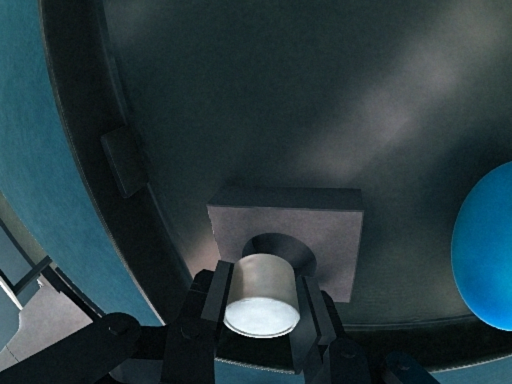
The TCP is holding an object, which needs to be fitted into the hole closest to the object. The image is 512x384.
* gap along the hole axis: 0.57 cm

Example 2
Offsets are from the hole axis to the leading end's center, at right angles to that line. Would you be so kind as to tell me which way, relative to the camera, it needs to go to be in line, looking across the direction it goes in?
Toward the camera

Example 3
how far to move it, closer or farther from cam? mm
closer, 4.5 mm
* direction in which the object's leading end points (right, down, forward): [0.06, -0.49, 0.87]
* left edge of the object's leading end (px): x=232, y=269
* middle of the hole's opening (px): x=278, y=263
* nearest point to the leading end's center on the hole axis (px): x=275, y=272
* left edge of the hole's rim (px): x=242, y=251

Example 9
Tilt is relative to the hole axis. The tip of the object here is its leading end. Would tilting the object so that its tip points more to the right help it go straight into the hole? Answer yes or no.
yes
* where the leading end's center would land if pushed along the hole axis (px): x=266, y=266
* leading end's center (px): x=263, y=275
